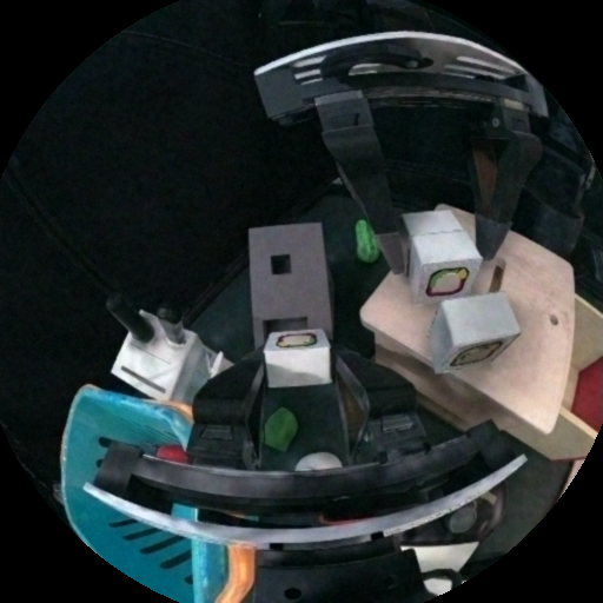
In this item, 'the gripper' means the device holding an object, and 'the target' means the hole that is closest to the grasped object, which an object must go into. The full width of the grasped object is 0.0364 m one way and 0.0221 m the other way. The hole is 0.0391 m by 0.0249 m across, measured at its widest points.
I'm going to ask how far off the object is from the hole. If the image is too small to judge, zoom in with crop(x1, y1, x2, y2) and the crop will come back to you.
crop(230, 270, 370, 410)
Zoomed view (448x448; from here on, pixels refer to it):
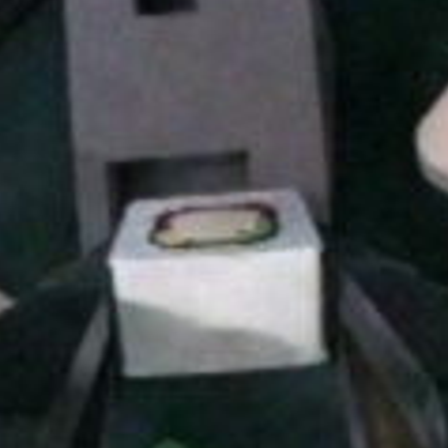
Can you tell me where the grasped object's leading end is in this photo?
(216, 243)
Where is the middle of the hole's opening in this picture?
(179, 201)
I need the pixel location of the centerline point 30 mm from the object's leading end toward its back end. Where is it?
(218, 300)
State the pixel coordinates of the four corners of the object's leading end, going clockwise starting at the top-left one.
(129, 200), (296, 188), (301, 283), (140, 294)
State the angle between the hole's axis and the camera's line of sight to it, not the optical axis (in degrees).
5 degrees
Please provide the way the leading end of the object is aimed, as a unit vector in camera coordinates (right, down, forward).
[-0.03, -0.15, 0.99]
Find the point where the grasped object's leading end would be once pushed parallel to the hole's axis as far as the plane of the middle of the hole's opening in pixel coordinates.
(218, 227)
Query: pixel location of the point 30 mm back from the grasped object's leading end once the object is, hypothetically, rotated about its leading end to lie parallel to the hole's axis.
(215, 263)
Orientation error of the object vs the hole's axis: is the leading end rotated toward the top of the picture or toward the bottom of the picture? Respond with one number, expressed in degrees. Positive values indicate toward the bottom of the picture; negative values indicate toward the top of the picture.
-13
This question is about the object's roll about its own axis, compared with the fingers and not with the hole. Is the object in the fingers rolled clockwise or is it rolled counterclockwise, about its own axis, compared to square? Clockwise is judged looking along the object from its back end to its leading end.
counterclockwise
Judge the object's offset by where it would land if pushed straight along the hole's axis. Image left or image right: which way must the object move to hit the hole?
Image left
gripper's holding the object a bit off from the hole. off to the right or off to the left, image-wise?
to the right
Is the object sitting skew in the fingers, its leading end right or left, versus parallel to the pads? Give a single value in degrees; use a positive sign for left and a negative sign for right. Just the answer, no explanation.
-1
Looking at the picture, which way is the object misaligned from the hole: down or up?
Down
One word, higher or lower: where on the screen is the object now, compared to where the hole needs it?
lower
